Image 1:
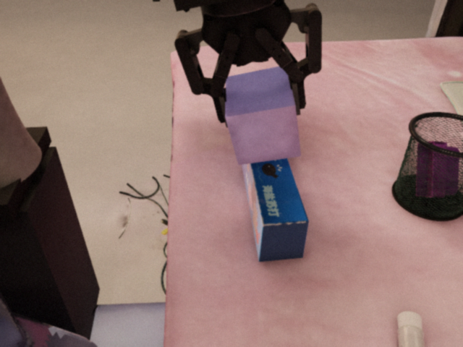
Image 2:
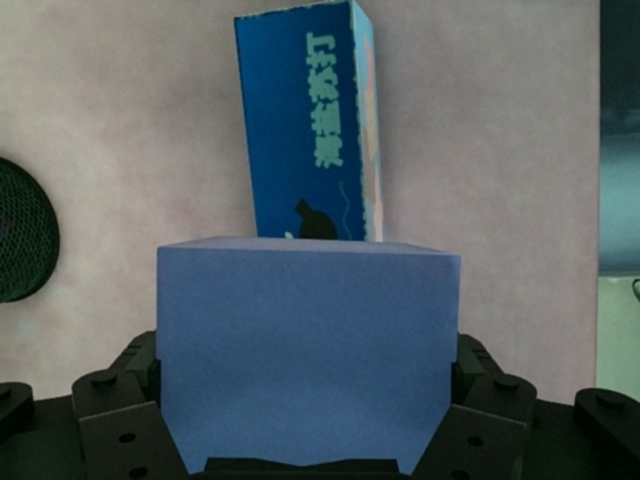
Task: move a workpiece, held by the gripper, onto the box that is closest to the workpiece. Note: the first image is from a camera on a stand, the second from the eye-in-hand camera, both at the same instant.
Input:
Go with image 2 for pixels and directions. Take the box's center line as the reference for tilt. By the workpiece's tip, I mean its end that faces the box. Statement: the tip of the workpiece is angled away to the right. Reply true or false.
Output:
false
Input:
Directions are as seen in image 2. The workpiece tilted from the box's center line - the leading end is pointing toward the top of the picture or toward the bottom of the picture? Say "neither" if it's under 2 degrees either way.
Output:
down
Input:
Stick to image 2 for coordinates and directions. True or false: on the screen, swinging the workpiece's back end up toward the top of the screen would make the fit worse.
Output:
True
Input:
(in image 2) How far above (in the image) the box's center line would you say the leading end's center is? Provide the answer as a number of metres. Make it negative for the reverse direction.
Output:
-0.013
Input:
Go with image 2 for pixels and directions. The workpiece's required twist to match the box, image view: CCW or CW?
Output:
CCW
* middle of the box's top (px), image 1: (268,159)
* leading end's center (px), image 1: (267,139)
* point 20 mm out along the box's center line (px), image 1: (269,145)
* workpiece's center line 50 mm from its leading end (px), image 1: (261,105)
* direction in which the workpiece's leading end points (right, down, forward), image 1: [0.20, 0.66, 0.72]
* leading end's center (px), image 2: (308,335)
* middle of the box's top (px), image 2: (315,286)
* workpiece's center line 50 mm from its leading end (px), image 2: (305,376)
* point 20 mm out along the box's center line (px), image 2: (303,302)
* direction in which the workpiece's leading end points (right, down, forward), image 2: [-0.01, -0.03, 1.00]
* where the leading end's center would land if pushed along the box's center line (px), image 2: (319,316)
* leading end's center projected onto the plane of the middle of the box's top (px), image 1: (266,153)
